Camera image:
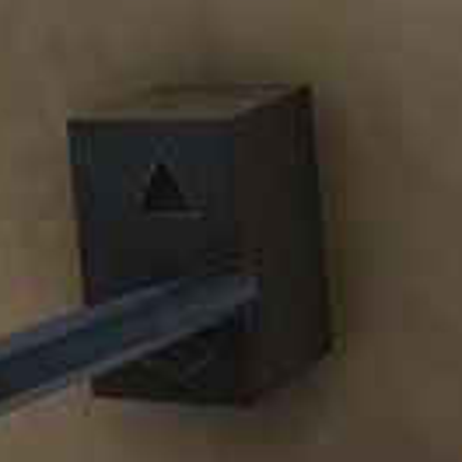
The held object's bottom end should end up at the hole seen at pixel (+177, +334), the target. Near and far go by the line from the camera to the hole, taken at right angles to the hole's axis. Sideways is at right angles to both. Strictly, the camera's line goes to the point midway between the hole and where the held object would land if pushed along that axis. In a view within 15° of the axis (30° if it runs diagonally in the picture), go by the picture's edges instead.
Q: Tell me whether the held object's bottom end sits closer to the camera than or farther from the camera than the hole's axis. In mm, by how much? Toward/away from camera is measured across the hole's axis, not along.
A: closer, 11.9 mm
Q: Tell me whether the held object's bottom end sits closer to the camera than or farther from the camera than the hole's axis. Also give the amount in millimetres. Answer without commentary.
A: closer, 11.9 mm
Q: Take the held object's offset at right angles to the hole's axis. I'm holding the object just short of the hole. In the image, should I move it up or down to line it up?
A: down
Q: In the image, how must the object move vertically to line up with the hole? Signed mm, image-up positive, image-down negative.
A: -1.2 mm
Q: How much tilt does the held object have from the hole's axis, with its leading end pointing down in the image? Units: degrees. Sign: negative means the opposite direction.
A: +3
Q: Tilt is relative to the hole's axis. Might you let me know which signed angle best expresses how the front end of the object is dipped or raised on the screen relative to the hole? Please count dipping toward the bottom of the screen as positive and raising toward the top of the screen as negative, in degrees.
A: +3°
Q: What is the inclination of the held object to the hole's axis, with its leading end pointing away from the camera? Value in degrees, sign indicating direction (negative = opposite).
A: +11
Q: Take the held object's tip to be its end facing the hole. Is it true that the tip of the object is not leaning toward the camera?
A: Yes
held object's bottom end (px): (235,287)
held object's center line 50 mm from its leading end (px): (101,338)
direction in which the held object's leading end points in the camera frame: [0.37, 0.04, 0.93]
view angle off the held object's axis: 18°
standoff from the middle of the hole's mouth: 1.0 mm
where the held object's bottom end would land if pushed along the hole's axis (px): (238,285)
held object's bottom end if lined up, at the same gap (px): (173,336)
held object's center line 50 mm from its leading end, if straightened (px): (47,402)
